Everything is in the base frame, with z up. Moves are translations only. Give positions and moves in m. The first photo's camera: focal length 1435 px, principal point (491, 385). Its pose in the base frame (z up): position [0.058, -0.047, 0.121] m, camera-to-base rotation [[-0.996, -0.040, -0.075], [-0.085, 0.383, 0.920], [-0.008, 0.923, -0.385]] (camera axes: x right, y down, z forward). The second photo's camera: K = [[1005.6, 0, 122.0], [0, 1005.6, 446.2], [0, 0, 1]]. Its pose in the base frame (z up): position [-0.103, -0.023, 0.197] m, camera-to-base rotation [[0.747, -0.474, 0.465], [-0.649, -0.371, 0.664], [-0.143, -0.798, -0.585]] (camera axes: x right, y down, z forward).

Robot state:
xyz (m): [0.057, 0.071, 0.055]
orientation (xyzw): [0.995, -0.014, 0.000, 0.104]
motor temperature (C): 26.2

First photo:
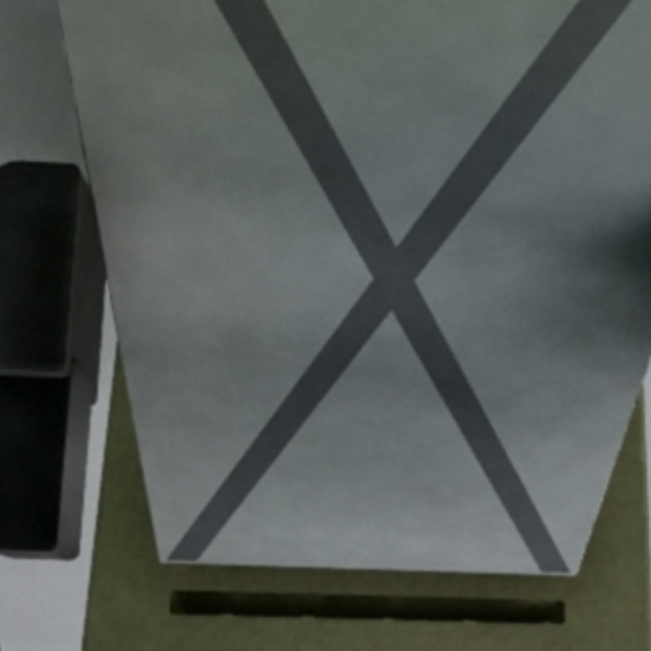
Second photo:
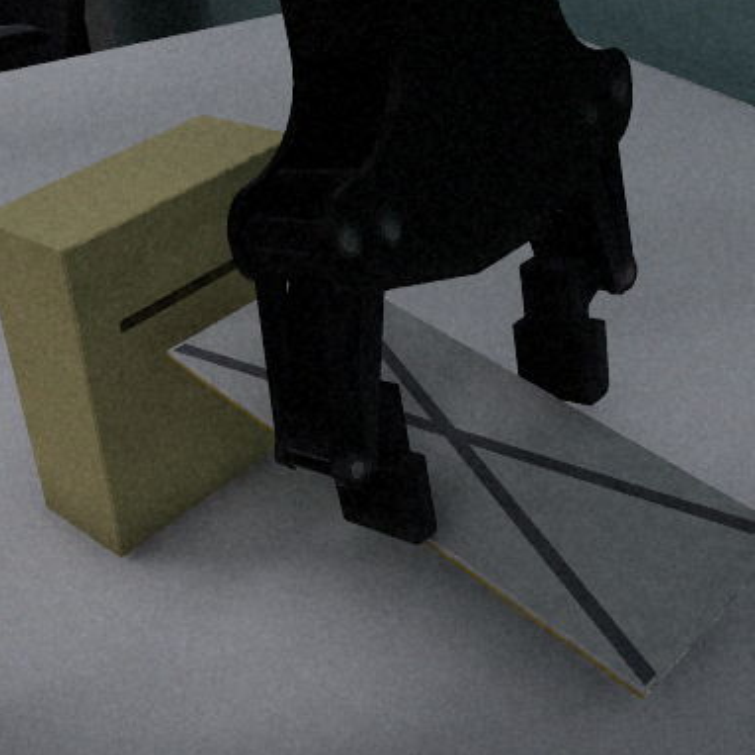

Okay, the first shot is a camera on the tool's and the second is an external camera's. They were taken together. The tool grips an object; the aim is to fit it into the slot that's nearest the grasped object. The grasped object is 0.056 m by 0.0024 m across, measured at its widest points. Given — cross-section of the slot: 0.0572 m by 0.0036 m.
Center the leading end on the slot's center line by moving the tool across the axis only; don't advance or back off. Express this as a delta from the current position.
[0.000, 0.000, 0.002]

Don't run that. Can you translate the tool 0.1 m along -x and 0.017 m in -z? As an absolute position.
[-0.043, 0.071, 0.038]
